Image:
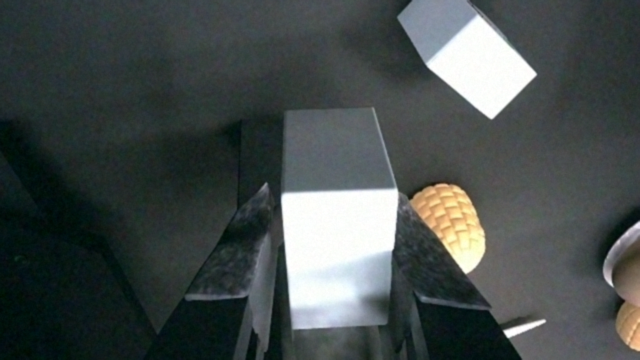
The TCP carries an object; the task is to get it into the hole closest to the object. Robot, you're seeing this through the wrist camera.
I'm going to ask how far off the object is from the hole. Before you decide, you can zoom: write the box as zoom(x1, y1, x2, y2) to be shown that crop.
zoom(210, 0, 570, 360)
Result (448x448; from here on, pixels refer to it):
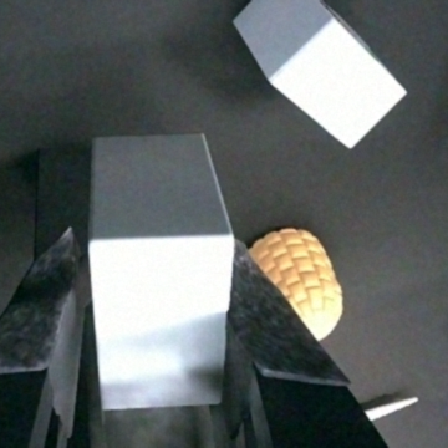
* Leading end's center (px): [155, 339]
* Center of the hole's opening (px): [153, 389]
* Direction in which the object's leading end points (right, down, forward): [0.02, 0.83, 0.56]
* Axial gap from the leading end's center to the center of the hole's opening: 19.8 mm
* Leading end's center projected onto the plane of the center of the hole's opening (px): [148, 395]
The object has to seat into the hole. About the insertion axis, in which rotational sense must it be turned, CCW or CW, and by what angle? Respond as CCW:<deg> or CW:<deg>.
CCW:3
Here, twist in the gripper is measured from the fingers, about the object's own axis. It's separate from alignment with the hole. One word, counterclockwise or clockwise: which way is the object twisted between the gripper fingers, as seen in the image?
counterclockwise
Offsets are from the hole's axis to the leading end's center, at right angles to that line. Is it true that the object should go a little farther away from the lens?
Yes
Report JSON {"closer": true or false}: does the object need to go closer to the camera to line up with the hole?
{"closer": false}
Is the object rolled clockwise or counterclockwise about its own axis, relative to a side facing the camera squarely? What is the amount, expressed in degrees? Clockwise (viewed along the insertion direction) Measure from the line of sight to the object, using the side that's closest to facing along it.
Counterclockwise, 3°
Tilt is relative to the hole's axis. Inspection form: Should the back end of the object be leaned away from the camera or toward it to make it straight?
The back end should be leaned 8° toward the camera.
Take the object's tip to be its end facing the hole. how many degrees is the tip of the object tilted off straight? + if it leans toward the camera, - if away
+8°
